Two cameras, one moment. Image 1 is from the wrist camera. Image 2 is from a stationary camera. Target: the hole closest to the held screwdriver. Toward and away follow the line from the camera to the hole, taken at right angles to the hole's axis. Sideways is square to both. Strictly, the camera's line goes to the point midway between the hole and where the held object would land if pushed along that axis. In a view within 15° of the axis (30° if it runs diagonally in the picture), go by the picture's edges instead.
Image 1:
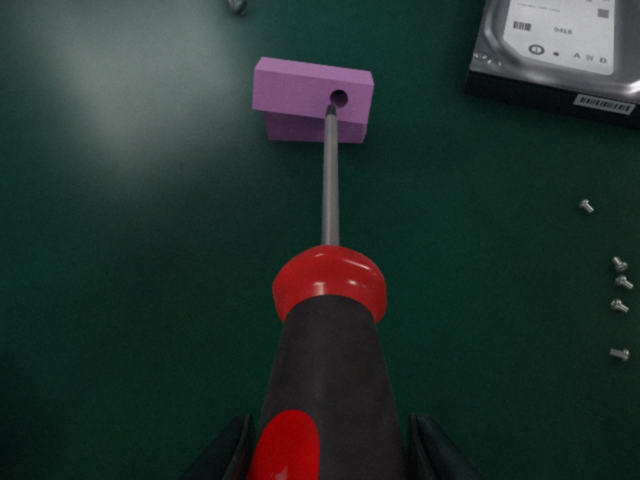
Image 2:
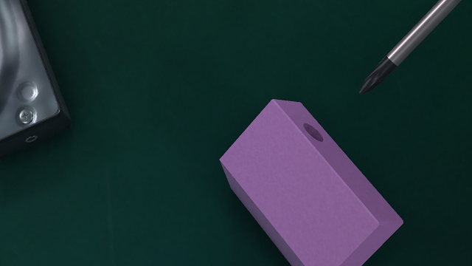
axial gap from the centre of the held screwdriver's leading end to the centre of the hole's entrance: 20.7 mm
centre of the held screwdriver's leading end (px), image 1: (331, 105)
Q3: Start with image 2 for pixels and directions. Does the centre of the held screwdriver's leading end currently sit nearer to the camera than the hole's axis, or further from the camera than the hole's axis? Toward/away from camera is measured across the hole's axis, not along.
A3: nearer
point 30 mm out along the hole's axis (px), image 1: (339, 118)
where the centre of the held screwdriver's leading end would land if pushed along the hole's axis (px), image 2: (317, 140)
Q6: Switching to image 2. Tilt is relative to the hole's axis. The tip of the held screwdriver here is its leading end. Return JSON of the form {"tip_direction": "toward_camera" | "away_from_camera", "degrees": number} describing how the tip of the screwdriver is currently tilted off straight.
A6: {"tip_direction": "toward_camera", "degrees": 7}
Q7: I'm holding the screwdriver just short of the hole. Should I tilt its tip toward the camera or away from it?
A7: Away from the camera.
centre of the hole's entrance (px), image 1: (338, 98)
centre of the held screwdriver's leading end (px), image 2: (360, 93)
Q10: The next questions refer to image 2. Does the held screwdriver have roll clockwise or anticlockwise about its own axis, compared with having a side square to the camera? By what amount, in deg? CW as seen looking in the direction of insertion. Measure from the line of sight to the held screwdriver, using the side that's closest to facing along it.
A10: Can't tell exactly from this view: somewhere between 29 degrees clockwise and 1 degree anticlockwise. I'd look again from closer, or from another side.
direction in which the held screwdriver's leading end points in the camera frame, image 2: [-0.67, 0.70, 0.24]
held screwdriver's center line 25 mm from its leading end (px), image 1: (330, 132)
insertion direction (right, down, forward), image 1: [0.02, -0.51, 0.86]
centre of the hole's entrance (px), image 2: (313, 132)
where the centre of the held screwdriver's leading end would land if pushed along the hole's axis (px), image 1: (331, 92)
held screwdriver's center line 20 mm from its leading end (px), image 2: (406, 46)
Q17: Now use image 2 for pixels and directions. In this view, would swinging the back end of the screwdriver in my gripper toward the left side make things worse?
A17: No
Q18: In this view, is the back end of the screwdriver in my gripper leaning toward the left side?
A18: No
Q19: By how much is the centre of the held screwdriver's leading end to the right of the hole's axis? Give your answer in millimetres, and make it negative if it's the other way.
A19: 2.7
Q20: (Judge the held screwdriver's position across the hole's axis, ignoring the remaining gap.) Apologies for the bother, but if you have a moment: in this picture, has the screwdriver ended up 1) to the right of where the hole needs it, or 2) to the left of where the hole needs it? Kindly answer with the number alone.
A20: 1
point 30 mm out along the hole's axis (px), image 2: (375, 63)
